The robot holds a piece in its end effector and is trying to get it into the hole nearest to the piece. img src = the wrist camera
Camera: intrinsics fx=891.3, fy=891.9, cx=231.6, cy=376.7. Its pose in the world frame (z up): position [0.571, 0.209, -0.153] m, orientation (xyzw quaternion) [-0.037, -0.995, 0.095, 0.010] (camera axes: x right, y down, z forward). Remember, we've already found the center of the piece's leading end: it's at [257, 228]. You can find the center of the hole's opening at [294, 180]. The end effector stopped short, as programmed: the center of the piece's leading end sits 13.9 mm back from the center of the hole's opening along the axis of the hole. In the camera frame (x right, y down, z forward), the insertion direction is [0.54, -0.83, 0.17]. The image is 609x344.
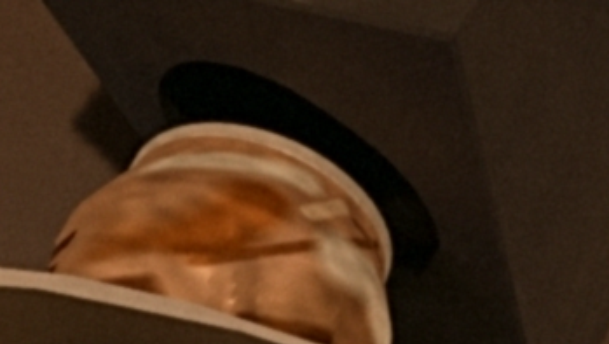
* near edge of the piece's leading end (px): [304, 143]
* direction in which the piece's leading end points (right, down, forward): [0.34, -0.82, 0.46]
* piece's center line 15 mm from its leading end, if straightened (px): [216, 289]
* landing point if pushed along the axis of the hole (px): [294, 173]

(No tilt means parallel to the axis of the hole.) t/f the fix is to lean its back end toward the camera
false

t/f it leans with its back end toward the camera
true

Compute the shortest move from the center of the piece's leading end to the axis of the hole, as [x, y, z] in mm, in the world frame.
[-0.3, 0.2, -3.3]

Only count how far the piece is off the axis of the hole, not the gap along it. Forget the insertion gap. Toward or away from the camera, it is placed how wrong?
Too much toward the camera

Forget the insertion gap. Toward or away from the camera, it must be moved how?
Away from the camera

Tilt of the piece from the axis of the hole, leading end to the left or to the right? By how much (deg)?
left, 8°

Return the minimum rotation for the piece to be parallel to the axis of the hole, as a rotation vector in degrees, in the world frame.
[-14, 10, -11]
